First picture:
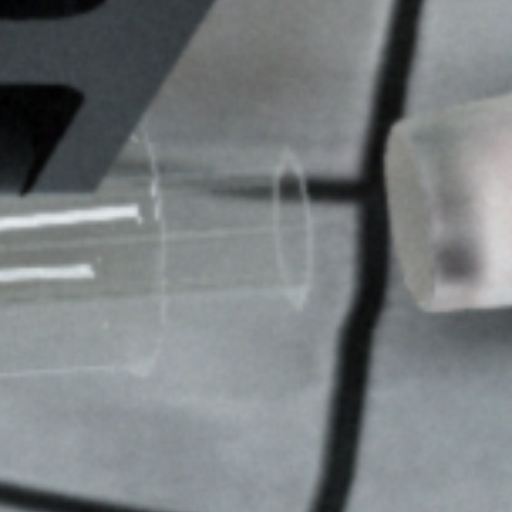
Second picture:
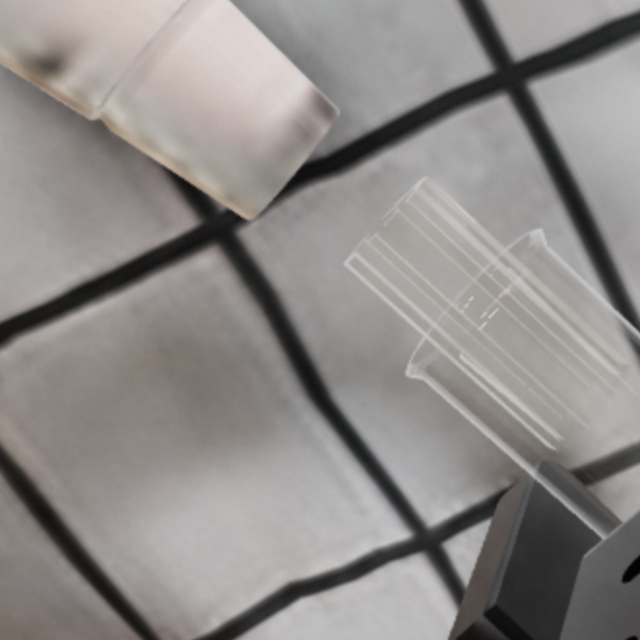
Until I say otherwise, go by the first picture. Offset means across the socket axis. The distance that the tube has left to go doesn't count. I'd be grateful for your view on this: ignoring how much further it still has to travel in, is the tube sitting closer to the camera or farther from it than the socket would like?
closer

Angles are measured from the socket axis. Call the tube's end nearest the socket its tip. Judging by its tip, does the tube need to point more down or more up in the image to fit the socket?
up

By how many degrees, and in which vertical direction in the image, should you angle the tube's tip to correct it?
4.8° up

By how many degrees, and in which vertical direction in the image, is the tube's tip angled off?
4.8° down

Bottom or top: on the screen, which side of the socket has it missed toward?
top

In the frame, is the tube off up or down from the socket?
up

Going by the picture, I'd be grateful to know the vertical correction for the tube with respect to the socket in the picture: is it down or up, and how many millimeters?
Down, 1 mm

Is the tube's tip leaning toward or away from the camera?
It's leaning away from the camera.

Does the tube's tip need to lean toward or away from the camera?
It needs to lean toward the camera.
